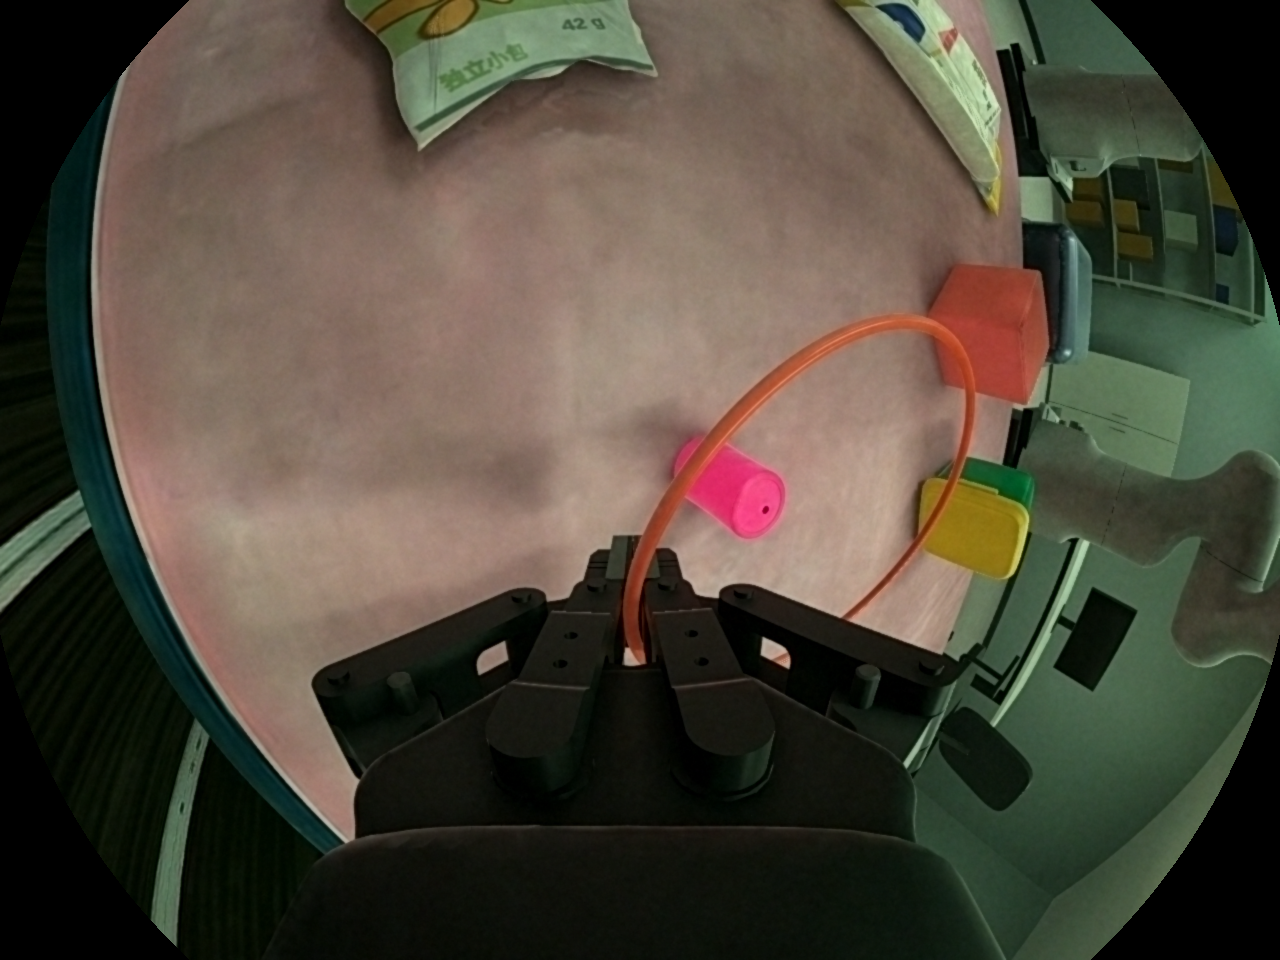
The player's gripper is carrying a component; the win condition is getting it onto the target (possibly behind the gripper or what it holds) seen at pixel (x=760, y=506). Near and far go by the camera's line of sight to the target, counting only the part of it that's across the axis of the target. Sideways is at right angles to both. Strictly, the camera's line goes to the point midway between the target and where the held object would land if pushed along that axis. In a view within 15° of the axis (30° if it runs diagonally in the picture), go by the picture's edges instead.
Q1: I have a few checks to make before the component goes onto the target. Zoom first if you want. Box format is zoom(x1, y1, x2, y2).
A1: zoom(450, 180, 1110, 840)
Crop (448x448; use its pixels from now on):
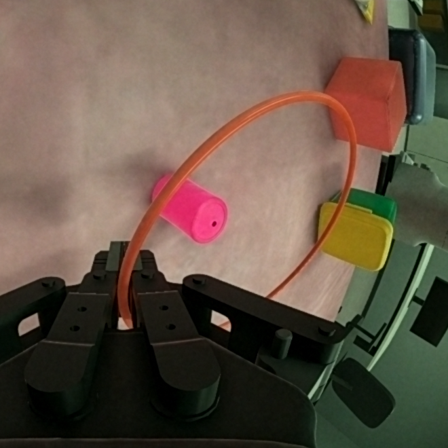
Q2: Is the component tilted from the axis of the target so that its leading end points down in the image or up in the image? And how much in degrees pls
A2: up, 13.8°
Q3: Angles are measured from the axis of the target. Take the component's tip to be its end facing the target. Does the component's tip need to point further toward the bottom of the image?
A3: Yes
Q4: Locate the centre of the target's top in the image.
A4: (210, 221)
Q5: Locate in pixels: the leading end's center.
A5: (260, 240)
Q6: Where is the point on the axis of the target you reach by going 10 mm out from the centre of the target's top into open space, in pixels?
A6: (222, 228)
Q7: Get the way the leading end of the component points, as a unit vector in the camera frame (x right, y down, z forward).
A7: [-0.39, -0.55, 0.74]
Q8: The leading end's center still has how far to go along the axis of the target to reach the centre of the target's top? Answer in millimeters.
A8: 35.9 mm
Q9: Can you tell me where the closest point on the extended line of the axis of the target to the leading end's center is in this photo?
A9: (257, 248)
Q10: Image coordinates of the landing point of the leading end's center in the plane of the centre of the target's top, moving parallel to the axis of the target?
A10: (212, 214)
